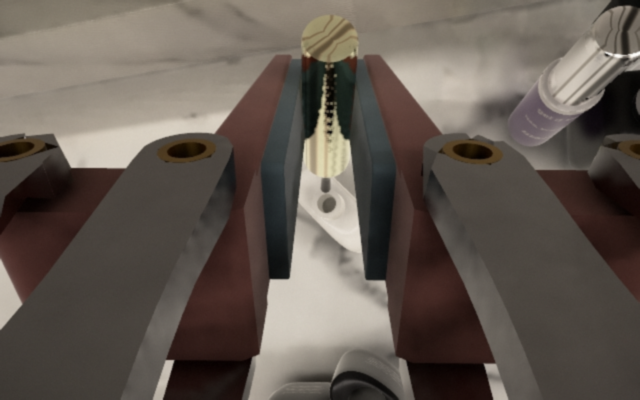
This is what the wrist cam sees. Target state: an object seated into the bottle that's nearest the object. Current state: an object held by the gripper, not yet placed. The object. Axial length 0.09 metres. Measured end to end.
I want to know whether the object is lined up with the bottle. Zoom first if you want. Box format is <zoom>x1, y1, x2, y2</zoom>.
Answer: <zoom>270, 150, 370, 250</zoom>
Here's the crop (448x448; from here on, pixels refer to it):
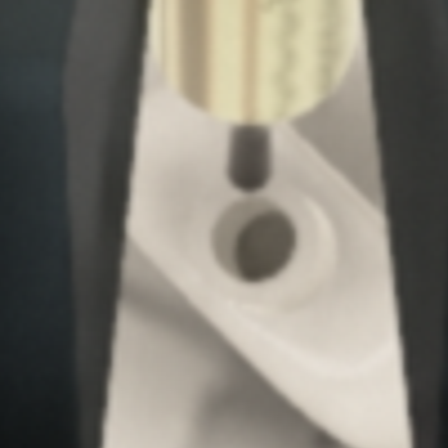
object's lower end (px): (249, 168)
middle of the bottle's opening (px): (253, 239)
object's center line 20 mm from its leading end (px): (251, 90)
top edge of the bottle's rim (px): (253, 196)
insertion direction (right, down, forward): [0.19, 0.11, 0.98]
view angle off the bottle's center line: 12 degrees
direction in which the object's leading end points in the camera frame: [0.00, 0.26, 0.97]

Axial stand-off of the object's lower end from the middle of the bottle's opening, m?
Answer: Unclear when looking along the axis: about 0.0000 to 0.0080 m. A side view would settle it.
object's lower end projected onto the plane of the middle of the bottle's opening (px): (250, 169)

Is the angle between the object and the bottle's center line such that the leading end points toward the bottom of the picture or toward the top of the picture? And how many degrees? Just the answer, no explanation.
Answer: 9 degrees down

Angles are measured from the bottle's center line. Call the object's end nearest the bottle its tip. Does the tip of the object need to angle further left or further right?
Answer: Further right

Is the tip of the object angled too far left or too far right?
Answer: Too far left

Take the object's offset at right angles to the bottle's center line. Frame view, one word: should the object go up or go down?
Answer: down

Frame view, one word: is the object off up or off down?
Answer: up

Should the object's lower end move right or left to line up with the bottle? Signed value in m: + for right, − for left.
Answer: 0.0002
